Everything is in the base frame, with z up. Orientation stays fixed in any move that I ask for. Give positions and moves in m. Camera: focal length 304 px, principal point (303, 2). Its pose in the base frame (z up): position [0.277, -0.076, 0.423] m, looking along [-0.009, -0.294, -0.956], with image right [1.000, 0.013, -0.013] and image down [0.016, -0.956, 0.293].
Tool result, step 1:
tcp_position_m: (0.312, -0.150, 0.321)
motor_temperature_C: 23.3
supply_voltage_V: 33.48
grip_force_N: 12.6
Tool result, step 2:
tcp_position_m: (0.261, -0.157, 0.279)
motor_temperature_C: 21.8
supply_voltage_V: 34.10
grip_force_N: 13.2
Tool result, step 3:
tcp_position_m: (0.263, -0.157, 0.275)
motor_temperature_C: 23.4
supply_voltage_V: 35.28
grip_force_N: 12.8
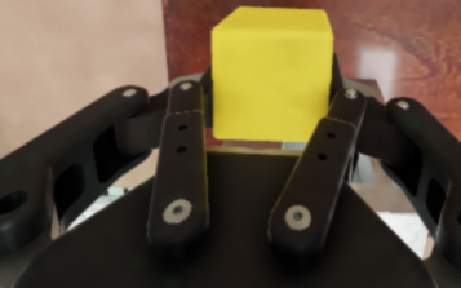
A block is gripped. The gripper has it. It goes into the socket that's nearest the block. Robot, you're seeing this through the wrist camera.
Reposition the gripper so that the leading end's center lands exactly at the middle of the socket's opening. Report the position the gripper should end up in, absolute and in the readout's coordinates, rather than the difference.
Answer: (0.290, -0.194, 0.256)

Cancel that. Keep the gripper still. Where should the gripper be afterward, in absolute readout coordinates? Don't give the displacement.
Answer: (0.263, -0.157, 0.275)
